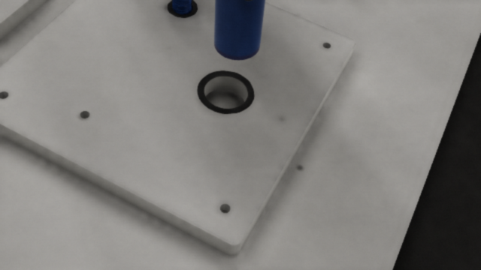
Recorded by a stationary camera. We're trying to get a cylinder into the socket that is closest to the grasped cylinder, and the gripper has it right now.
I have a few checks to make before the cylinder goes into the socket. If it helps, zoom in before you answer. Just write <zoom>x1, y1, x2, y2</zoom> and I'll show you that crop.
<zoom>140, 0, 320, 180</zoom>
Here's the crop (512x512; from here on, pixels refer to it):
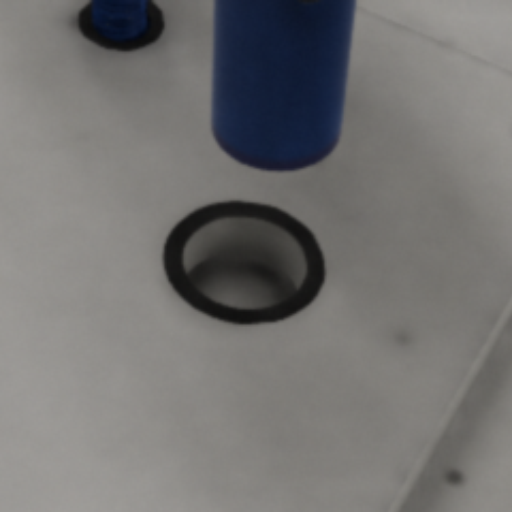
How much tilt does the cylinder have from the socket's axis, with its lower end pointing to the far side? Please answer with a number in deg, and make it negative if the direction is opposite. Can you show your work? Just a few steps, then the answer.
If it were straight, the cylinder would be seen about 46° from end-on
It's seen about 46° from end-on
Its top leans 46 - 46 = 0°
So: 0
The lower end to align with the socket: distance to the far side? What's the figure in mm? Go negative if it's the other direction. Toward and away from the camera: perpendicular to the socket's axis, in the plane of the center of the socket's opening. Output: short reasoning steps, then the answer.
Lower end at [276, 127], socket at [245, 260]
Gap along the axis ≈ 24.6 mm
Pushed straight in, it lands at [256, 259]
Its miss has a component of 3.0 px to the far side
Scale that way ≈ 5.62 px/mm
Offset = 3.0 / 5.62 = 0.5 mm
So: -0.5
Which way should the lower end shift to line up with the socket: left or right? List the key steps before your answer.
Lower end at [276, 127], socket at [245, 260]
Gap along the axis ≈ 24.6 mm
Pushed straight in, it lands at [256, 259]
Its miss has a component of 10.8 px right
Scale that way ≈ 7.48 px/mm
Offset = 10.8 / 7.48 = 1.4 mm
So: Left
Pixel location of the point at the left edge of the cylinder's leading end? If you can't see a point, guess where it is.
[210, 120]
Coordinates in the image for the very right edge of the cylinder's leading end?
[341, 133]
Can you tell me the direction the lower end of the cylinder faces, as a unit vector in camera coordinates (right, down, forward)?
[-0.05, 0.60, 0.80]
